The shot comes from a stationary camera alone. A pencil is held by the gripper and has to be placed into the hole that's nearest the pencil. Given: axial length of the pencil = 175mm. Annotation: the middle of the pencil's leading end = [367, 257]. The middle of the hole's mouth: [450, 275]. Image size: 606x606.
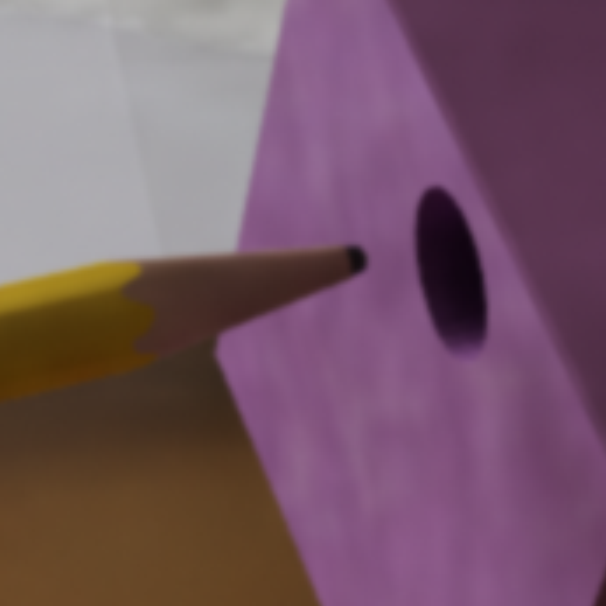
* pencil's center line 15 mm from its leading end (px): [152, 308]
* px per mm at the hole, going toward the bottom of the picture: 14.9
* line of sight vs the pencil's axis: 72°
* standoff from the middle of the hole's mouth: 5.6 mm
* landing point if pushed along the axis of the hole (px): [444, 239]
